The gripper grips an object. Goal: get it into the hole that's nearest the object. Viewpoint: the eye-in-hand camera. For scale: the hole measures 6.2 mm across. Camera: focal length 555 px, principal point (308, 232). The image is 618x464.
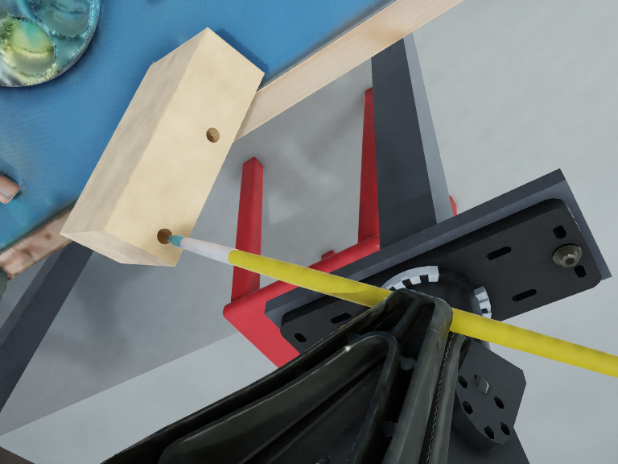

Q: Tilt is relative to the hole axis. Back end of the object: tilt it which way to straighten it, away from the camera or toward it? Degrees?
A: Toward the camera, 4.1°
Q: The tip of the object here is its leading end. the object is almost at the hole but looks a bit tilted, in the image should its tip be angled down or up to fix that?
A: its tip should be angled down.
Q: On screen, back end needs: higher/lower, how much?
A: Higher, 8.7°
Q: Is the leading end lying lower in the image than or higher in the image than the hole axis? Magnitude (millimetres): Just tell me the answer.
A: Lower, 1 mm
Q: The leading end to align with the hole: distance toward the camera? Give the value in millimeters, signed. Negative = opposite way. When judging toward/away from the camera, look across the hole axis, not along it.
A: 1
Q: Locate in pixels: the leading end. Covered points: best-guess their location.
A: (169, 238)
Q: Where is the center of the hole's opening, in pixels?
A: (164, 236)
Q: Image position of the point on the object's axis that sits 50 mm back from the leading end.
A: (245, 260)
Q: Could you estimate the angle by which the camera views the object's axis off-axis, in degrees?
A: 28.8 deg
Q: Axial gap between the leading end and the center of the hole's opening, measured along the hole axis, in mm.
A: 2 mm
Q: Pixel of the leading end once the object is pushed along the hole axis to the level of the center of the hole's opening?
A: (168, 238)
